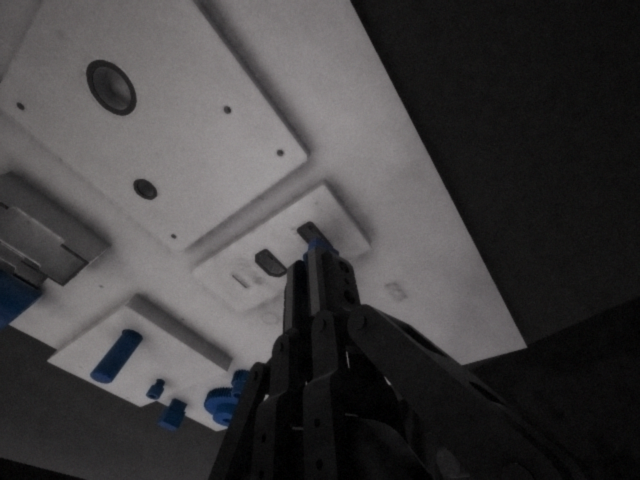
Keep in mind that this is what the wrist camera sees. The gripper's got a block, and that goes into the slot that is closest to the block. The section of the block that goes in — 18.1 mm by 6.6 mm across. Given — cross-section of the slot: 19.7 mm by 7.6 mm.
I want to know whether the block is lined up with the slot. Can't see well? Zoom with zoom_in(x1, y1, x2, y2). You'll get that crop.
zoom_in(260, 180, 360, 280)
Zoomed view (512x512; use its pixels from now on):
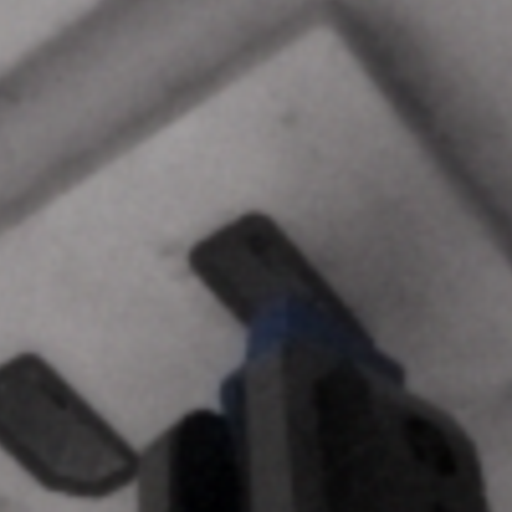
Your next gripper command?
Tilt the block's rear end 6.8° nearer to the camera, pivoting on its leading end. Twist it 11.5° clockwise, as seen from its rear end. Shift the block 0.0060 m to the left and 0.0007 m further from the camera. Then push it straight in.
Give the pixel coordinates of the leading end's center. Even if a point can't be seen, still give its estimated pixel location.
(329, 343)
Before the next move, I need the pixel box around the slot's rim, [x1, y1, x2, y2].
[205, 228, 357, 372]
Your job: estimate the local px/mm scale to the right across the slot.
8.5
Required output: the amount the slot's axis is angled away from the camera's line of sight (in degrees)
34.8°
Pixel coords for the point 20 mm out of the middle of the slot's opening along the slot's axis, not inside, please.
(265, 409)
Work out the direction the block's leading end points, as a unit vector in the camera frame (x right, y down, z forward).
[0.06, -0.66, 0.75]
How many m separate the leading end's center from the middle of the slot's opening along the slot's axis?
0.0078 m
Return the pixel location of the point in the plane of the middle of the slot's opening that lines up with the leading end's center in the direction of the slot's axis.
(333, 304)
